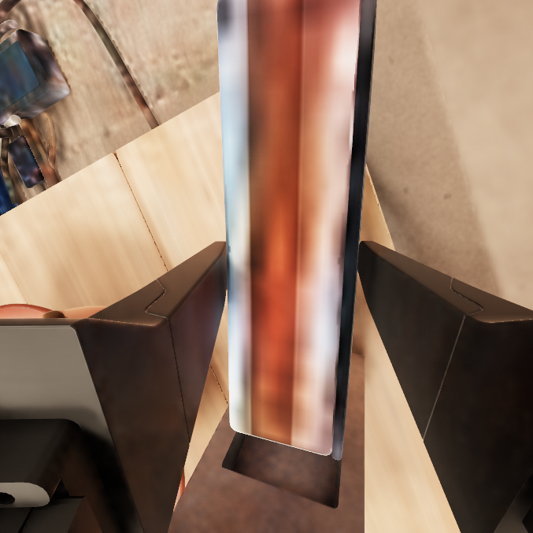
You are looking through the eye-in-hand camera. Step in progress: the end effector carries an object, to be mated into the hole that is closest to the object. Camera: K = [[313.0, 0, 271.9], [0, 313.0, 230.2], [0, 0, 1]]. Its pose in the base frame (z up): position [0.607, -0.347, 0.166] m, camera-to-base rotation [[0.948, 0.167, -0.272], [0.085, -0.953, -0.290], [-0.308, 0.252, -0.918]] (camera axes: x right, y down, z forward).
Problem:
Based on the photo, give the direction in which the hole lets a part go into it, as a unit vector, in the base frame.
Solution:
[0.00, -1.00, 0.00]

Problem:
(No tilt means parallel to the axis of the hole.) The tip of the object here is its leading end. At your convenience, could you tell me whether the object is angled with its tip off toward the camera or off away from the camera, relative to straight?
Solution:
Toward

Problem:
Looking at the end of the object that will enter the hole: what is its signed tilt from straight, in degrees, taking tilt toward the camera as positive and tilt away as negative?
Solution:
2°

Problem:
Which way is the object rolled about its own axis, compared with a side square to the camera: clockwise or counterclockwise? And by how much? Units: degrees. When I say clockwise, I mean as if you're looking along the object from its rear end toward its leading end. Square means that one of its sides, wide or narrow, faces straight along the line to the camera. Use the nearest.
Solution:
clockwise, 11 deg

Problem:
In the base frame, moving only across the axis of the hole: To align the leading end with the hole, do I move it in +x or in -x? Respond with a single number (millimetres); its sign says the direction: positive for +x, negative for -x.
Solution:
-0.7

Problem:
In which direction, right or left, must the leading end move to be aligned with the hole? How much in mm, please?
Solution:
left, 0.8 mm

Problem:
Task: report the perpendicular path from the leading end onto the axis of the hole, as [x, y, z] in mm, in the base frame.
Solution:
[-0.7, 0.0, 0.3]

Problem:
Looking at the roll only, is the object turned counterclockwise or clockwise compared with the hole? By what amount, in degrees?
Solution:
clockwise, 1 deg

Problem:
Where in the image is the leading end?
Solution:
x=299, y=392

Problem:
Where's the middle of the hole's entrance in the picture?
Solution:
x=293, y=422

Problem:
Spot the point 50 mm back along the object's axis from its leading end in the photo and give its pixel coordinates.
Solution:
x=302, y=281

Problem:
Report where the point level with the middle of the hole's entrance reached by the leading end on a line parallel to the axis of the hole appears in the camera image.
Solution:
x=295, y=422

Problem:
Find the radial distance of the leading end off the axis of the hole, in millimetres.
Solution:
0.8 mm
